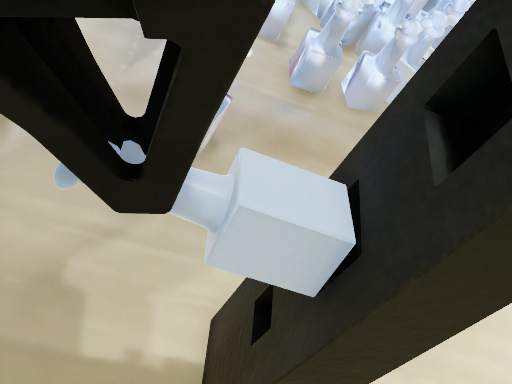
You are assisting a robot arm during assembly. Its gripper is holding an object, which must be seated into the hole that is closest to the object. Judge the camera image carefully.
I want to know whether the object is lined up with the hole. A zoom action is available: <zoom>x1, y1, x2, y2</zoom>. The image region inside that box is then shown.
<zoom>110, 90, 390, 370</zoom>
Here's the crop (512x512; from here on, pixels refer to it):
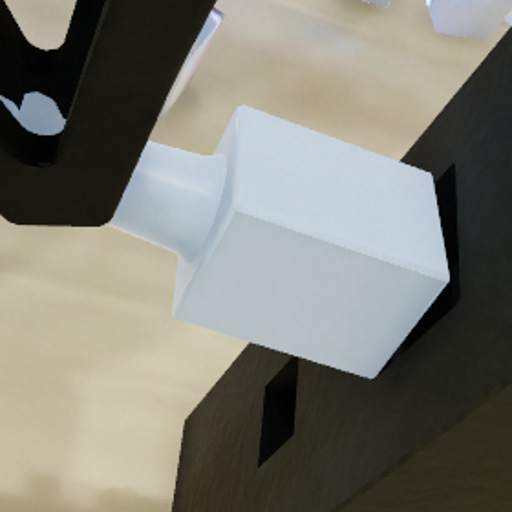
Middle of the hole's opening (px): (415, 269)
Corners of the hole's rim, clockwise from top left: (455, 160), (460, 301), (377, 376), (380, 244)
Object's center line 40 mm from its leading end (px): (160, 193)
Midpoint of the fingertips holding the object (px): (59, 182)
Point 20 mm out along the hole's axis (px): (296, 232)
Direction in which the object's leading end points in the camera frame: [0.92, 0.32, 0.24]
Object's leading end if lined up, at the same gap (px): (410, 268)
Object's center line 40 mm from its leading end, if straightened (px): (157, 201)
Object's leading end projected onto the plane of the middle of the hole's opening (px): (409, 277)
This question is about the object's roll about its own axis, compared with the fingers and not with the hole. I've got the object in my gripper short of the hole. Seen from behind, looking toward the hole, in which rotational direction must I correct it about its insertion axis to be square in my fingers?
Clockwise
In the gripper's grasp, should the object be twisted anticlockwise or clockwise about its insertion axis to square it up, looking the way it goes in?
Clockwise
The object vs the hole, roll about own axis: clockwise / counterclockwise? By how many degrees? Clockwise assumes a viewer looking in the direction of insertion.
Counterclockwise, 13 degrees
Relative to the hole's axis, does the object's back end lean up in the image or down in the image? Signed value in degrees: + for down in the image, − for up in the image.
-2
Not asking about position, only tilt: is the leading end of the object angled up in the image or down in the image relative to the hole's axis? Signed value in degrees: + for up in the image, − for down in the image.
-2
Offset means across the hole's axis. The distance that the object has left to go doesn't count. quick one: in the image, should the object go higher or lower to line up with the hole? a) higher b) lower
a
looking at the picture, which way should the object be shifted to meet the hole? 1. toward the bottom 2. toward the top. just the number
2
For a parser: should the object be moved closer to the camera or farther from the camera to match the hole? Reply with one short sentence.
It should be moved closer to the camera.
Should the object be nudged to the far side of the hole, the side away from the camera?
No
